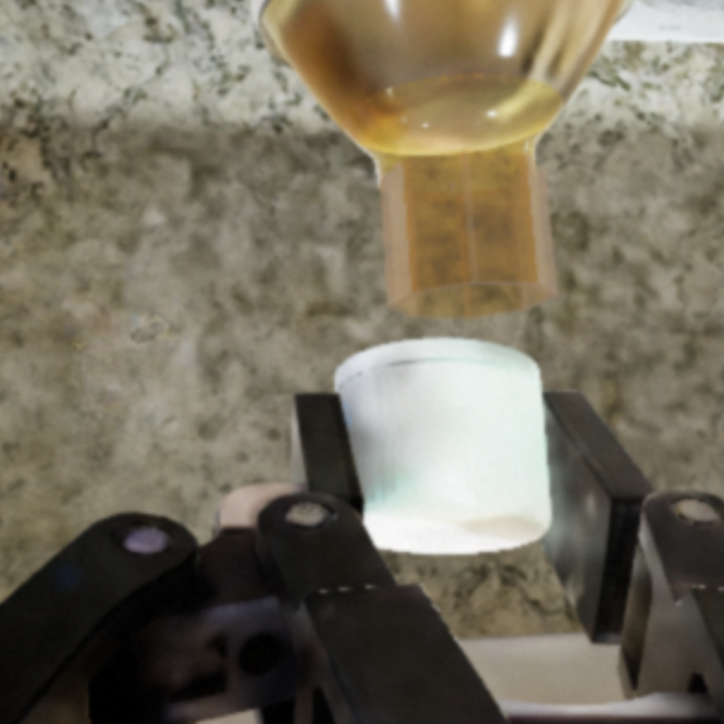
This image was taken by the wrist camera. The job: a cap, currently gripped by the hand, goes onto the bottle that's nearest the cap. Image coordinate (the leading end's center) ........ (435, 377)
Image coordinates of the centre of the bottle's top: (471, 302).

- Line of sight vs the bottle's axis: 78°
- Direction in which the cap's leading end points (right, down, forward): [0.05, -0.91, 0.42]
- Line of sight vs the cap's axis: 68°
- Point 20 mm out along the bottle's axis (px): (482, 425)
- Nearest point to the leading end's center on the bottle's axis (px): (478, 377)

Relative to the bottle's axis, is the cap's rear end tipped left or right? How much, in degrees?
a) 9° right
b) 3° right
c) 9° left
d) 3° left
d

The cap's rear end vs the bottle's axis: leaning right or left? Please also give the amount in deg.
3° left

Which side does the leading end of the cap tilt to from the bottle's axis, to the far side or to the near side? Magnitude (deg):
14° to the far side

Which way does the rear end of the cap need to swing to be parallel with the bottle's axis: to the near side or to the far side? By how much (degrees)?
14° to the far side

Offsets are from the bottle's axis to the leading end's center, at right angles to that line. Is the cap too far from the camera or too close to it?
Too close to the camera, by 4 mm.

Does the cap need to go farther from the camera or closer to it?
Farther from the camera, by 4 mm.

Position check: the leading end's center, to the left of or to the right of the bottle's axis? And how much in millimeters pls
7 mm left
